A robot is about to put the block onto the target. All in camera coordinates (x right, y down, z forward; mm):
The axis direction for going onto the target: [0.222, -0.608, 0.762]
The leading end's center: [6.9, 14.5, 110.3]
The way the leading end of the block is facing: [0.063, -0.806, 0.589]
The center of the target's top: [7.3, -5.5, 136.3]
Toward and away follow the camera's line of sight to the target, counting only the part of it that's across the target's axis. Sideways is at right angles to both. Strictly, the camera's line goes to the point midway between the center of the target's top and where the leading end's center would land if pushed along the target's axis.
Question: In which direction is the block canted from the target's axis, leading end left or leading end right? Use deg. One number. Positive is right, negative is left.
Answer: -11
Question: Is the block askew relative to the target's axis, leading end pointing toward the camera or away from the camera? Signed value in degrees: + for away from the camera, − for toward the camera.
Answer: -14
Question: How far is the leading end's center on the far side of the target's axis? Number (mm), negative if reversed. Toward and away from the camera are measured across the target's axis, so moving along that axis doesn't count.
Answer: -1.8
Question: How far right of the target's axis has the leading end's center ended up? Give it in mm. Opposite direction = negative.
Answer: 6.8
